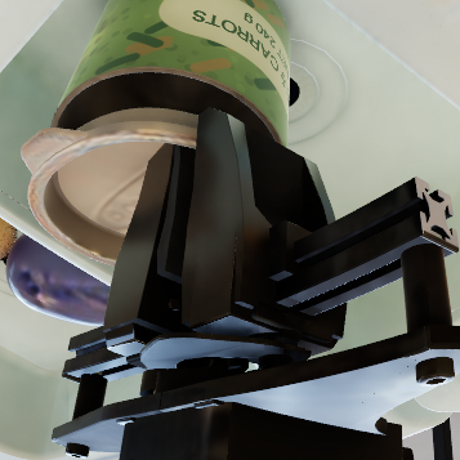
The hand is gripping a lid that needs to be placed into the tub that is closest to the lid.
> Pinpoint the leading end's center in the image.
[158, 181]

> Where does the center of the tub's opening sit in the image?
[165, 162]

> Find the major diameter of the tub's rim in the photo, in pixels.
226

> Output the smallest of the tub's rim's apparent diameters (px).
157

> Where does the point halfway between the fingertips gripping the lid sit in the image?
[234, 140]

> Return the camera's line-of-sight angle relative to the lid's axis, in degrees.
55

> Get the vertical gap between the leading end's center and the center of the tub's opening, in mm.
7.1

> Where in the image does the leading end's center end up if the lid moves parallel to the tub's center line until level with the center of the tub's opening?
[163, 162]

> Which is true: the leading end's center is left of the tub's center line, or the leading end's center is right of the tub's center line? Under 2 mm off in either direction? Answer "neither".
neither

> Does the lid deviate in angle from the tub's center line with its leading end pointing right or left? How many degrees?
6 degrees left

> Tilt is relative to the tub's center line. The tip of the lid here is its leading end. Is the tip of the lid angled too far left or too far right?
Too far left

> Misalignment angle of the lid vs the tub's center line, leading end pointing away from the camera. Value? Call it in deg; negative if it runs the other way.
-7

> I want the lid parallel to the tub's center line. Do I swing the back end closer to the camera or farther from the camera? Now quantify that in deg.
7 degrees closer

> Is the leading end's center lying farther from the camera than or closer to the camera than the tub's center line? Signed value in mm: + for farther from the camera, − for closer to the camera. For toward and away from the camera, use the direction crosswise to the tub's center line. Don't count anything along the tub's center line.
0.2
